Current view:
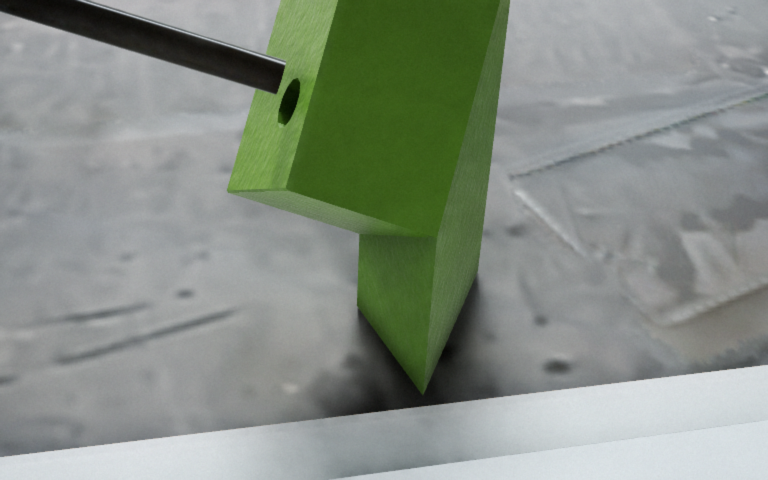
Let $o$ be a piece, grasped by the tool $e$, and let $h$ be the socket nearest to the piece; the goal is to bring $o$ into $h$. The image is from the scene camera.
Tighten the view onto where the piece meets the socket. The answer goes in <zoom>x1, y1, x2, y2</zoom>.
<zoom>120, 20, 320, 220</zoom>
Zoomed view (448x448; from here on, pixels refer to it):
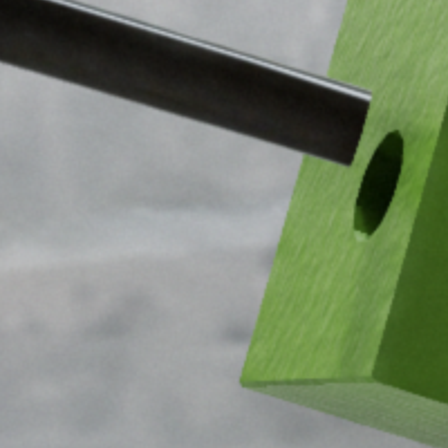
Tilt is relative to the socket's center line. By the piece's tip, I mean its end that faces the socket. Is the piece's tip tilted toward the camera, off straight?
Yes.
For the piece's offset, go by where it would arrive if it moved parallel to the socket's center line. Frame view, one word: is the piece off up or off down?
up
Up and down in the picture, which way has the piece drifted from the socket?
Up
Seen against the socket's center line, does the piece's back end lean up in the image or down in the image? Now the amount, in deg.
3 degrees down
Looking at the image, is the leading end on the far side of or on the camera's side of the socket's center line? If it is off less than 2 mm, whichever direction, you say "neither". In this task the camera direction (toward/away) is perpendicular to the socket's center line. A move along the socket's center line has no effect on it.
neither
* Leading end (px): [360, 129]
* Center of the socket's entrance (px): [378, 186]
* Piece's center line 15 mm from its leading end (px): [190, 77]
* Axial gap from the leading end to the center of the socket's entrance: 3.5 mm
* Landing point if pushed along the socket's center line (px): [397, 142]
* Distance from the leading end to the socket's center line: 4.3 mm
